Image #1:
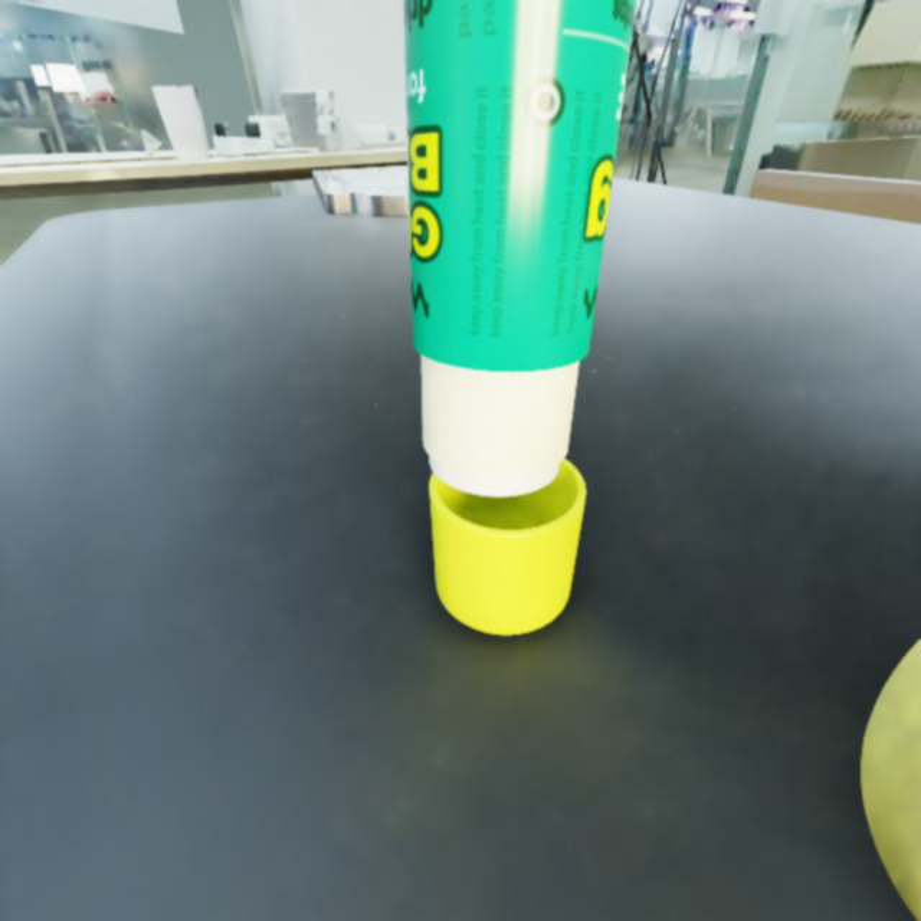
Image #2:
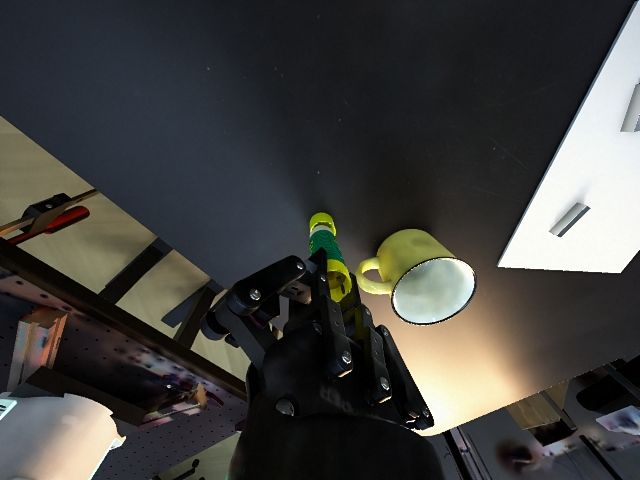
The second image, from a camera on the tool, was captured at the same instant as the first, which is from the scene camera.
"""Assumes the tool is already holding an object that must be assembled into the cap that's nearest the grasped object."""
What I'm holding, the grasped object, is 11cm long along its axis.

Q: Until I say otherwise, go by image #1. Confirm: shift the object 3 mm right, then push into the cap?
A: No. Tilt the object's back end 6° to the near side, pivoting on its leading end. Then make that move, and slide it straight in.
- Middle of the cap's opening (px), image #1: [507, 482]
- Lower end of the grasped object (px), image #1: [493, 464]
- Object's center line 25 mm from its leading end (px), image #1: [500, 335]
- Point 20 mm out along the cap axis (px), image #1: [511, 391]
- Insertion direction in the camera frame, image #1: [0.01, 0.82, 0.57]
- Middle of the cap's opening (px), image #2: [323, 232]
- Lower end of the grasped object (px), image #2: [321, 234]
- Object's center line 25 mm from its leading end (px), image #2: [322, 243]
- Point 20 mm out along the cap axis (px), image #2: [324, 240]
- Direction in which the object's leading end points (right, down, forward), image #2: [-0.07, -0.37, 0.93]
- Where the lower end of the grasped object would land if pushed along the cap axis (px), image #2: [320, 233]
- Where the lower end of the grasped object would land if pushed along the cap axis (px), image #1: [493, 482]
